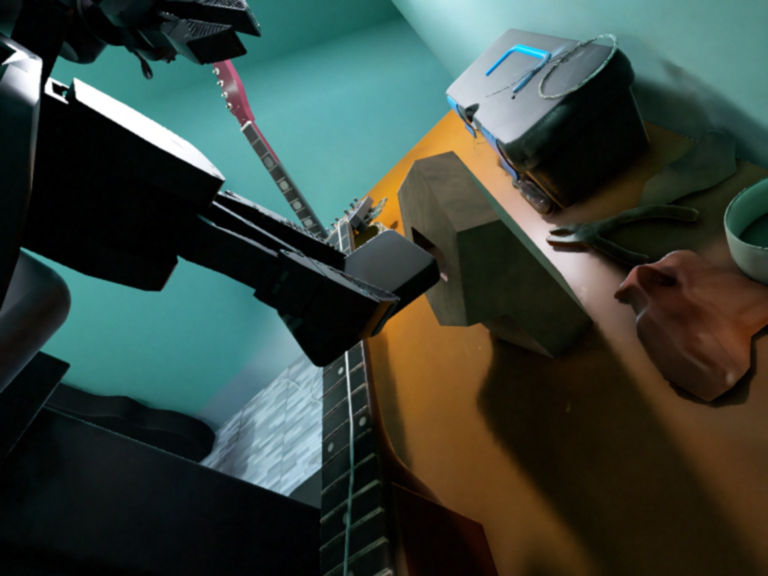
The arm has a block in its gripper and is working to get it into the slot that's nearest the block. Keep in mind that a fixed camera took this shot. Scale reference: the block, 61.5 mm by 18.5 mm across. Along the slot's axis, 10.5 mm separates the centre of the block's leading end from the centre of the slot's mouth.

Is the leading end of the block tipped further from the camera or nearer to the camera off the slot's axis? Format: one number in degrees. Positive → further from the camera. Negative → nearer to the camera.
5

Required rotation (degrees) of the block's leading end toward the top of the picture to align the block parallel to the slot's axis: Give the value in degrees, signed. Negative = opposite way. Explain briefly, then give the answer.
Leading end at x=416, y=250
50 mm back along its center line: x=360, y=290
If it were straight, that would be at x=350, y=270
The difference has a component of 22.2 px toward the bottom of the picture
At about 1.43 px/mm, that's 22.2 / 1.43 = 15.5 mm
Its rear end leans asin(15.5 / 50) = 18° that way, so its leading end points toward the top of the picture
Final answer: -18

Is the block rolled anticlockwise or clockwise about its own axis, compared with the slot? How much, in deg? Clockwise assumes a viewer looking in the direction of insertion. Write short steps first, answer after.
Across its leading end, its midline runs from x=413, y=241 to x=419, y=258
Matched to the slot, that would run from x=411, y=240 to x=420, y=259
So it's rolled about 13° clockwise
Final answer: 13° clockwise

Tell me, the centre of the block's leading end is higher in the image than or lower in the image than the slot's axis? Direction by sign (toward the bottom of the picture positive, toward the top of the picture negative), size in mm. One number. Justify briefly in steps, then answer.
Leading end at x=416, y=250, slot at x=427, y=251
Gap along the axis ≈ 10.5 mm
Pushed straight in, it lands at x=429, y=246
Its miss has a component of 4.8 px toward the top of the picture
Scale that way ≈ 1.36 px/mm
Offset = 4.8 / 1.36 = 3.5 mm
Final answer: -3.5

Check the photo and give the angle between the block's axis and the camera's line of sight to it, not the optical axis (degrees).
71

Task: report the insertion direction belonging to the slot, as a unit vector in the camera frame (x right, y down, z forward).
[0.94, -0.29, 0.16]

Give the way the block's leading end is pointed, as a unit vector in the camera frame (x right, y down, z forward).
[0.79, -0.58, 0.22]

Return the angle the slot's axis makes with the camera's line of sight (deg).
74

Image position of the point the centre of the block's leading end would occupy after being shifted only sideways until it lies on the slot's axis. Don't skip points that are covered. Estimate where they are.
x=414, y=255
